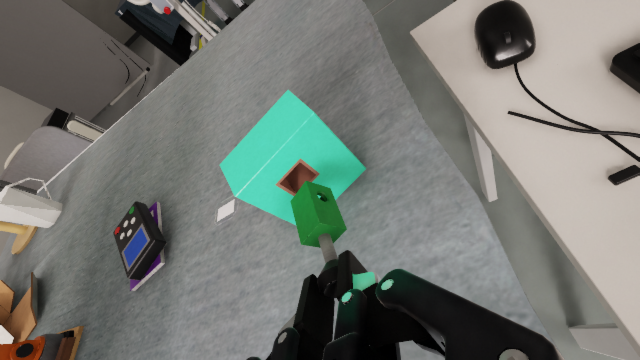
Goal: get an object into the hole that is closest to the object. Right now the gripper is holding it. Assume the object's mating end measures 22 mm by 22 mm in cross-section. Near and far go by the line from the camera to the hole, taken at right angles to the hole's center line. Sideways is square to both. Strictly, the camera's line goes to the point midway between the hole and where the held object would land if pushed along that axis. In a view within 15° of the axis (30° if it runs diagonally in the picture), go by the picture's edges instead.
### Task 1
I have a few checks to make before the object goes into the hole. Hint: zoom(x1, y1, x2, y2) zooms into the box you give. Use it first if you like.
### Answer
zoom(250, 150, 450, 350)
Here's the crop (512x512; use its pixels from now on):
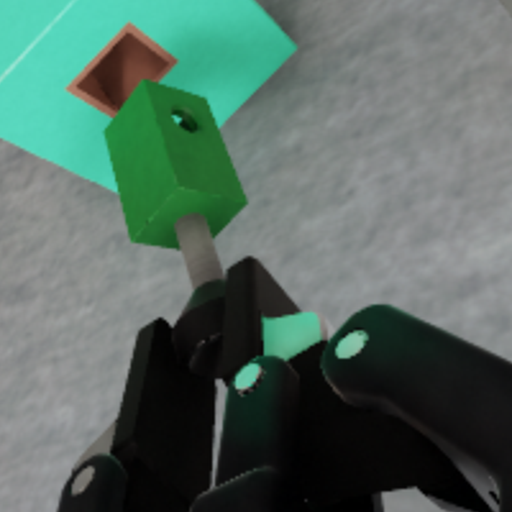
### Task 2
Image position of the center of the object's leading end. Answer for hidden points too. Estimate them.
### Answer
(154, 114)
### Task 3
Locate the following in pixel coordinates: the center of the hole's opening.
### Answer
(124, 74)
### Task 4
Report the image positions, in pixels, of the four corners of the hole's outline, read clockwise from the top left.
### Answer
(128, 31), (169, 63), (120, 114), (75, 86)
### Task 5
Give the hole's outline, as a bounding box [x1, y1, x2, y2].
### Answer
[75, 31, 169, 114]
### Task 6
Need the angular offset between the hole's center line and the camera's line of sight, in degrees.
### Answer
46.4°
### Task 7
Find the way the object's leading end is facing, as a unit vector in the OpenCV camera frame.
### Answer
[-0.25, -0.67, 0.70]
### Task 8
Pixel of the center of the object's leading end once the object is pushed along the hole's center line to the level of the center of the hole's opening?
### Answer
(121, 71)
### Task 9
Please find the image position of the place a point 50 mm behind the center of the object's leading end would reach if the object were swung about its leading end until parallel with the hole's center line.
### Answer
(253, 241)
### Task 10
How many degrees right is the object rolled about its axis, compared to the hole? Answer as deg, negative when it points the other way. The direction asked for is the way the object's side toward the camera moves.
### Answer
-19.9
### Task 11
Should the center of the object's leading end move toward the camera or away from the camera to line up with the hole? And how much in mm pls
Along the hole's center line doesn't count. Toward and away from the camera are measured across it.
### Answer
away, 1.8 mm
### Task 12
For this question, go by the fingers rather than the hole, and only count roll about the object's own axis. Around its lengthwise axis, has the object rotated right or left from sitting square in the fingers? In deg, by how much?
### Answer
left, 20.2°
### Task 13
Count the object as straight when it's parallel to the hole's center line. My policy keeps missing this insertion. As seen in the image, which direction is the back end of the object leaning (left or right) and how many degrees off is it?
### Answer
Left, 14.7 degrees
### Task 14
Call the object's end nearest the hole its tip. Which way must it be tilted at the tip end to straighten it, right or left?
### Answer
left
